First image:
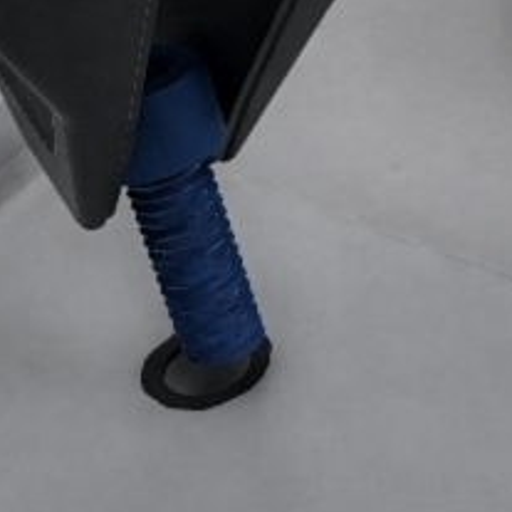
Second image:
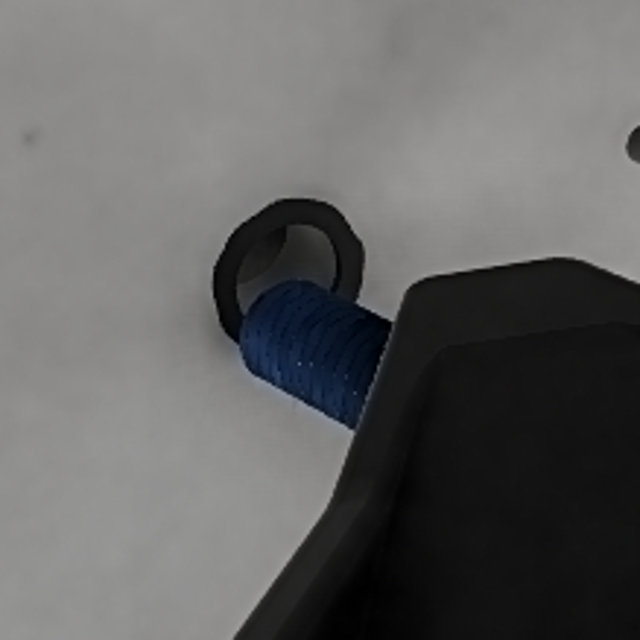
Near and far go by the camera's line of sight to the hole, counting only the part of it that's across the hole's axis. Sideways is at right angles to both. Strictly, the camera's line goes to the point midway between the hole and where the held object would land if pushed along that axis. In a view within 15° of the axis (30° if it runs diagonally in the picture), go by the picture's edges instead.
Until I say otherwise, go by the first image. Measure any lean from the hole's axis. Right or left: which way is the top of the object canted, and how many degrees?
Left, 2 degrees
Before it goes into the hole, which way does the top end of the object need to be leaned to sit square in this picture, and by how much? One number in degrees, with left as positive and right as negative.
-2°
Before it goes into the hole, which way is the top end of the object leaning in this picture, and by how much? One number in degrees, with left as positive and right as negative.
2°
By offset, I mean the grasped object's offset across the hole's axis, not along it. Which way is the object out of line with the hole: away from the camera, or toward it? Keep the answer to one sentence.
It is out of line toward the camera.
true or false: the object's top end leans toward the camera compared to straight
false
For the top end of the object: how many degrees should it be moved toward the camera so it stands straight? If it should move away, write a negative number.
+12°
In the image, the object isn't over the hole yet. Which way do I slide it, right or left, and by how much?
Left, 2 mm
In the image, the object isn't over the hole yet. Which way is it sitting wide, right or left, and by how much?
Right, 2 mm
